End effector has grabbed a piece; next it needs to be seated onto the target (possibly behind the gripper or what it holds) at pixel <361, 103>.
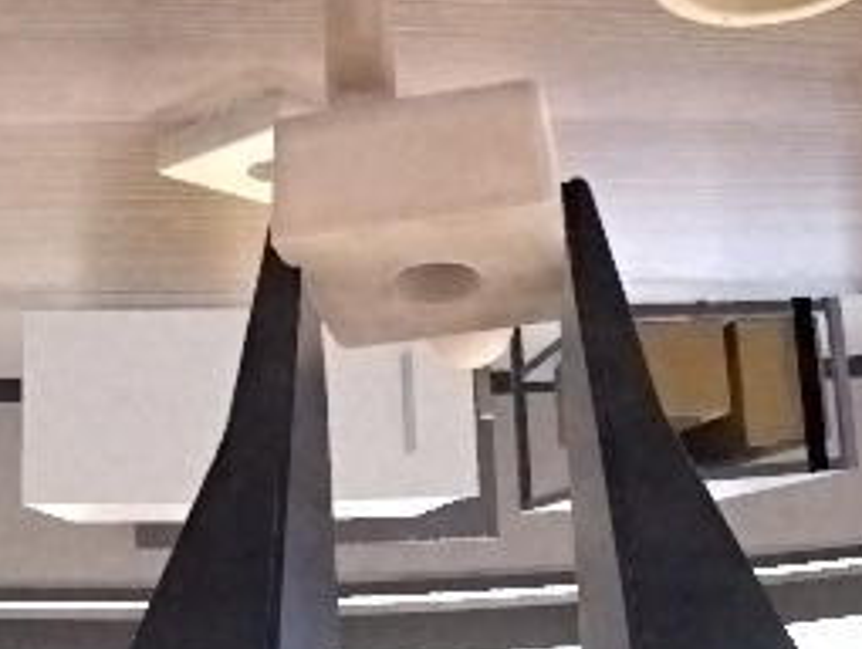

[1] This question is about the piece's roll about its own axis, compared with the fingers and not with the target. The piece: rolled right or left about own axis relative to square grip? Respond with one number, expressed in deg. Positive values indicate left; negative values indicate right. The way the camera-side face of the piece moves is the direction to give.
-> 9

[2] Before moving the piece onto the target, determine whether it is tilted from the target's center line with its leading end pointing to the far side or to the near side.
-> Far side

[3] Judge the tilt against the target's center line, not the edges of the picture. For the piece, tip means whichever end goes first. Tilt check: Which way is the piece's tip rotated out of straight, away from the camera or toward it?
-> The tip is rotated 14° away from the camera.

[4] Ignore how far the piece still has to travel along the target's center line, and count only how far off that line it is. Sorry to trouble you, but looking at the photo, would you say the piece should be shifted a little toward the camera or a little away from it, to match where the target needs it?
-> away

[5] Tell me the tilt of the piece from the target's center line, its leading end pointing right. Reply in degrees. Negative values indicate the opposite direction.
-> 0
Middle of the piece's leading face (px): (429, 165)
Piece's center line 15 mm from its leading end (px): (436, 279)
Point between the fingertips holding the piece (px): (442, 210)
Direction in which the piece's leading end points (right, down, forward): [-0.04, -0.87, 0.50]
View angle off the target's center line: 68 degrees

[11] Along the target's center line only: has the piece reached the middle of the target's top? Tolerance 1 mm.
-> No
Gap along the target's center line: 9 mm
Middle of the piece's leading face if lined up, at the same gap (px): (364, 175)
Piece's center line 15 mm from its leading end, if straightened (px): (435, 290)
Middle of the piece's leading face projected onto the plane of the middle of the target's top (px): (424, 92)
